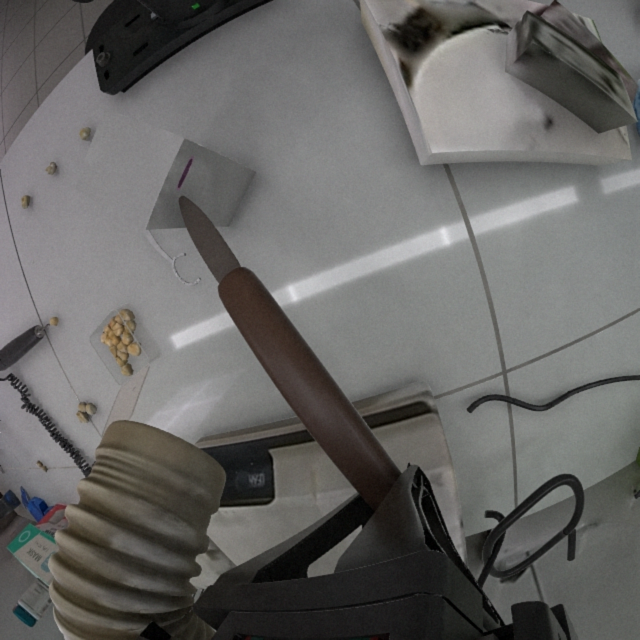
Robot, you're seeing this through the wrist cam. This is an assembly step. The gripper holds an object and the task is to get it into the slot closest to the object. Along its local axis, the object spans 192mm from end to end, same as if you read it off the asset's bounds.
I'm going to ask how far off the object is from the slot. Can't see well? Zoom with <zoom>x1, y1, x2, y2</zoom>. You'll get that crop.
<zoom>120, 110, 290, 280</zoom>
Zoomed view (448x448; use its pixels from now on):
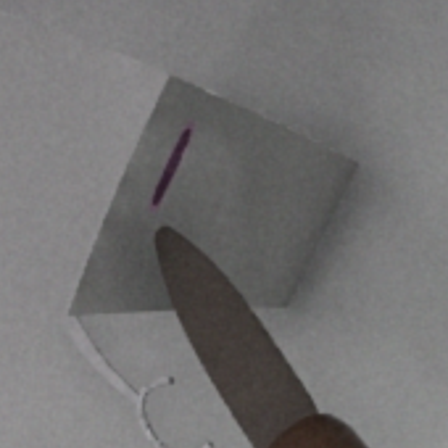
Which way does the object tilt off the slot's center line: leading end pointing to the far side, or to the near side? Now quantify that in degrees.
Far side, 8 degrees
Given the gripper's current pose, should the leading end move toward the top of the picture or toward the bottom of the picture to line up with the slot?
Up
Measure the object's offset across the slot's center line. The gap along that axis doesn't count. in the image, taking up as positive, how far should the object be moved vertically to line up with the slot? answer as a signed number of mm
+9.9 mm
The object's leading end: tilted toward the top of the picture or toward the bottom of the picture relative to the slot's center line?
Up
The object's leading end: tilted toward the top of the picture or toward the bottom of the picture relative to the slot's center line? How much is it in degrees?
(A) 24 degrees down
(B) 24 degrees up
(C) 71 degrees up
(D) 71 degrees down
B
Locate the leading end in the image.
(159,230)
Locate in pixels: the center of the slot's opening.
(171,167)
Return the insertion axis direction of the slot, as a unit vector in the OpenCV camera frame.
[-0.87, -0.50, -0.02]
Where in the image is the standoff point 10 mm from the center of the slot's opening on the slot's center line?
(218,189)
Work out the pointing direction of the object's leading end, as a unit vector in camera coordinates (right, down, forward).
[-0.58, -0.81, 0.04]
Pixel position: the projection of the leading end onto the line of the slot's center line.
(191,176)
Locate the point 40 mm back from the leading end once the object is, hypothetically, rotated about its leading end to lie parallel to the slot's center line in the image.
(366,340)
